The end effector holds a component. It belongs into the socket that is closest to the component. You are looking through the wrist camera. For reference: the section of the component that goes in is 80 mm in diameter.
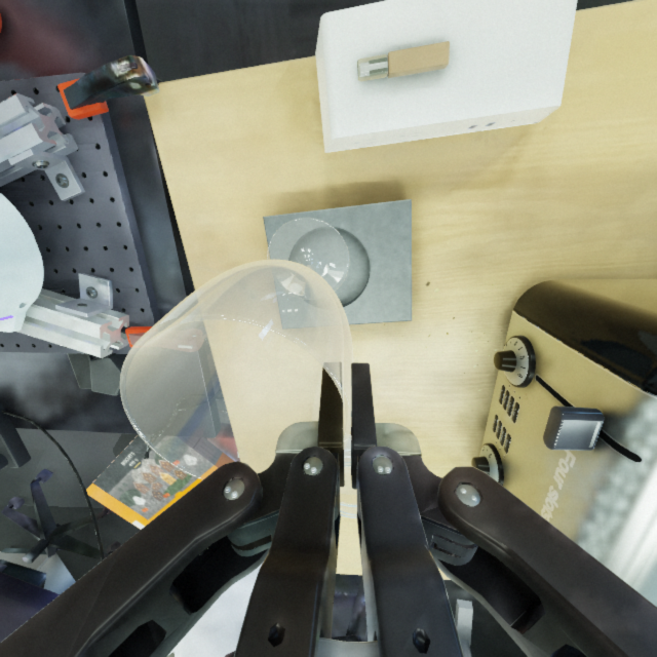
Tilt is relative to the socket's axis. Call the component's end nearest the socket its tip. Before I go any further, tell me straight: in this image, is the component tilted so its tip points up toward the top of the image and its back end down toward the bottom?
Yes

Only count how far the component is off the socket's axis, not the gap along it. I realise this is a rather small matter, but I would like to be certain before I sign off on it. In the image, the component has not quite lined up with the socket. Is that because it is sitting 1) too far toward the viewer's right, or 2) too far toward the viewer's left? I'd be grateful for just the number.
2

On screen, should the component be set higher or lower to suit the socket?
lower

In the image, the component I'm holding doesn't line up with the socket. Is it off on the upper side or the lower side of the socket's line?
upper

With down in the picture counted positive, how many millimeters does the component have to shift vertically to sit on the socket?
9.8 mm

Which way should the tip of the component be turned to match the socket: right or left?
Right

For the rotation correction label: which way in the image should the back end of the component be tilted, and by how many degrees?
Left, 2.3°

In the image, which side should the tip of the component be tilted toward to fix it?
Right
